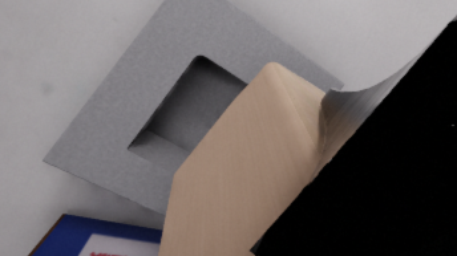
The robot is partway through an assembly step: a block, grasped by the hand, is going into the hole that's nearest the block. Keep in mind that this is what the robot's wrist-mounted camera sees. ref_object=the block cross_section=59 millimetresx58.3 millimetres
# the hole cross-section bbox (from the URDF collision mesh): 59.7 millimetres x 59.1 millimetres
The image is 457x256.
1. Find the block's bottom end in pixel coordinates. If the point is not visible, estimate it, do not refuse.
(279, 144)

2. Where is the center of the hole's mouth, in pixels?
(213, 129)

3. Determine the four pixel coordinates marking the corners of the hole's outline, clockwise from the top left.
(198, 52), (289, 111), (227, 200), (126, 149)

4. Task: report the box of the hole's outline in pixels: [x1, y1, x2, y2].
[126, 52, 289, 200]

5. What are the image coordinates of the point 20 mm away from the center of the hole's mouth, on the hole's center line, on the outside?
(208, 147)

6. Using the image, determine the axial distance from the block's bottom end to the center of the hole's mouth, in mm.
35.2 mm

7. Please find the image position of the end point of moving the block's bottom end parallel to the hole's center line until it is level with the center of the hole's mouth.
(269, 115)

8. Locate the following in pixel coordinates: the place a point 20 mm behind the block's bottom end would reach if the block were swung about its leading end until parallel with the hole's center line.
(288, 172)

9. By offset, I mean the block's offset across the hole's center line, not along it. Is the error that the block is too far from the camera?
No

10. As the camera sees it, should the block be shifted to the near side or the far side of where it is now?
the far side

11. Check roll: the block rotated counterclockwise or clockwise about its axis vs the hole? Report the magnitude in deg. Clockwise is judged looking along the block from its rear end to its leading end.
clockwise, 0.5°

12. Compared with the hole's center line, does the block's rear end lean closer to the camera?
no
